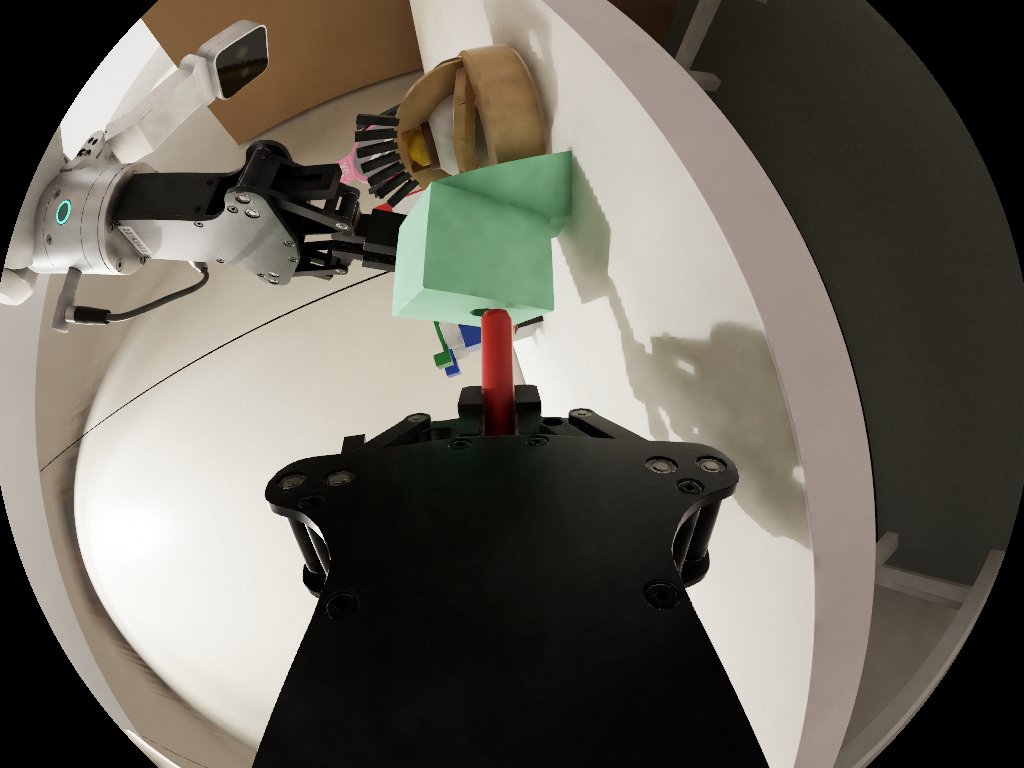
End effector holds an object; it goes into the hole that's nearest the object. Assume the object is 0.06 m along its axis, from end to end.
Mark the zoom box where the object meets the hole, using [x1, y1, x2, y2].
[410, 270, 560, 420]
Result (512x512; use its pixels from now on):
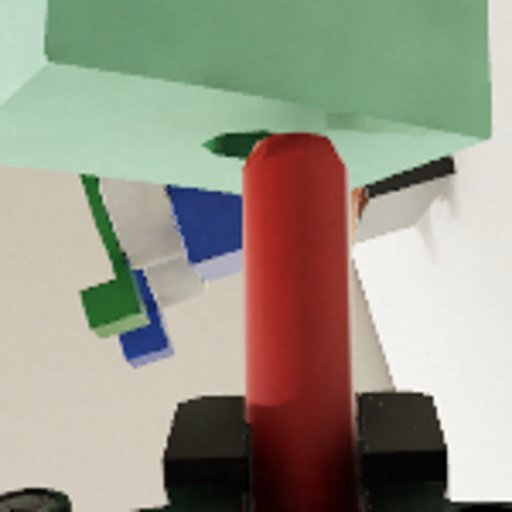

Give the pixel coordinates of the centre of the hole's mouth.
[255, 146]

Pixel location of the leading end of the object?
[295, 141]

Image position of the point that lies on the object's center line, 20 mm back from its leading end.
[299, 340]

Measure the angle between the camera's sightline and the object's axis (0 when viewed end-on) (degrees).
73

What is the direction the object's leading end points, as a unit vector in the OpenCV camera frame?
[-0.03, -1.00, 0.10]

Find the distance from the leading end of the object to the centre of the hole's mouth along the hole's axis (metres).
0.0022

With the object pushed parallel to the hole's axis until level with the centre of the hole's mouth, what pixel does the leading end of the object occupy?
[295, 120]

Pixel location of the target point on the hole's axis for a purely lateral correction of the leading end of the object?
[255, 165]

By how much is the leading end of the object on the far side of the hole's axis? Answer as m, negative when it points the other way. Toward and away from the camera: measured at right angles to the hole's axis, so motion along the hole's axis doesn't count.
-0.0092

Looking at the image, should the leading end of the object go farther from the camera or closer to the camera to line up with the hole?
Farther

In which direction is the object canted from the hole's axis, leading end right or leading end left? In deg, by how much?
1° left

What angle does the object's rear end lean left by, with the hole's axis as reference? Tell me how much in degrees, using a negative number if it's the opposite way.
-1
